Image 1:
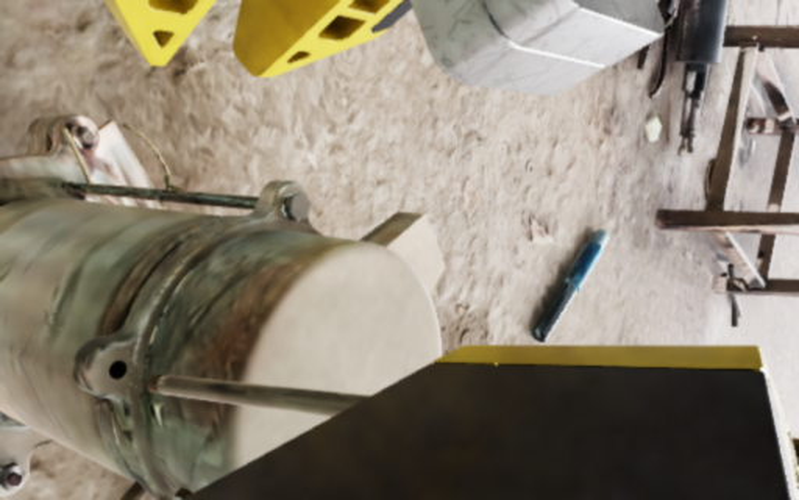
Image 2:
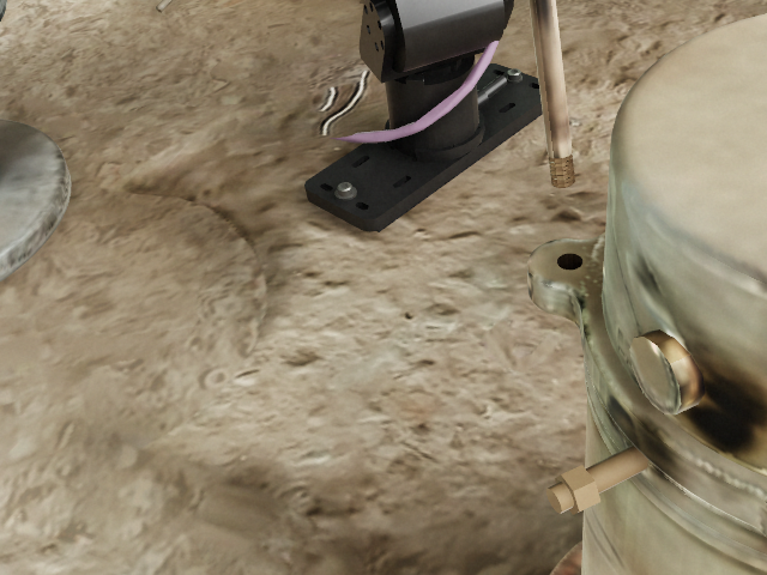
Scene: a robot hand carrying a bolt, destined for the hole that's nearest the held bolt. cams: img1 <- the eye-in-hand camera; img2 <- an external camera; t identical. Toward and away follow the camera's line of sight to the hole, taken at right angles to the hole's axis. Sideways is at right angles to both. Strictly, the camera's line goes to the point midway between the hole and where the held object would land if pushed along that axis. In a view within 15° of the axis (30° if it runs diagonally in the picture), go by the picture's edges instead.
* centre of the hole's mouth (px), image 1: (118,369)
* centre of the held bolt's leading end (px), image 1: (153,383)
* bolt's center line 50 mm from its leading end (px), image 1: (248,394)
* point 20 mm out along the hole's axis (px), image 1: (155,383)
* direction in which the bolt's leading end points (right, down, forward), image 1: [-0.68, 0.07, 0.73]
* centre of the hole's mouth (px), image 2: (569,261)
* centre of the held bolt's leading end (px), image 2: (563,183)
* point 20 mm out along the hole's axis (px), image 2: (570,192)
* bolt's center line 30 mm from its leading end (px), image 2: (548,52)
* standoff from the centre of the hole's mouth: 21.9 mm
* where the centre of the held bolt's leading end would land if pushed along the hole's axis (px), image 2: (563,259)
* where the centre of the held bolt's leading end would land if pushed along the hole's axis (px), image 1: (113,368)
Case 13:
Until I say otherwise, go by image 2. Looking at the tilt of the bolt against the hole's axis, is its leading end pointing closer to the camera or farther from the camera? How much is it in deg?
closer, 10°
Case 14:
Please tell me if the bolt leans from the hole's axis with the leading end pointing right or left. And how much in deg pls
right, 6°
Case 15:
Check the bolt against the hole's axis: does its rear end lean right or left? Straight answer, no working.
left
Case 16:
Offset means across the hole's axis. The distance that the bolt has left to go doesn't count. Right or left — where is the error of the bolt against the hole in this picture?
Left
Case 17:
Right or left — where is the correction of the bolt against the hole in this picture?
Right
